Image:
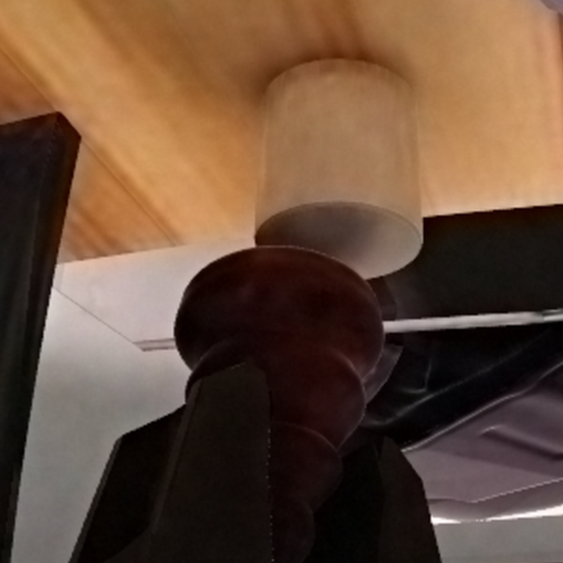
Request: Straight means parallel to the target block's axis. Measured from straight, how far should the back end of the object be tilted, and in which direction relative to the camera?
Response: 14°, away from the camera

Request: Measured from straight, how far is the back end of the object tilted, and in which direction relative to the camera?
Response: 14°, toward the camera

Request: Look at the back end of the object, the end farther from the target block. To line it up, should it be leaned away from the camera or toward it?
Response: Away

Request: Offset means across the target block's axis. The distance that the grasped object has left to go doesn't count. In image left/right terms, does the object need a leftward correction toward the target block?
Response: No

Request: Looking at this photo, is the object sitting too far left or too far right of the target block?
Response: It's sitting too far left.
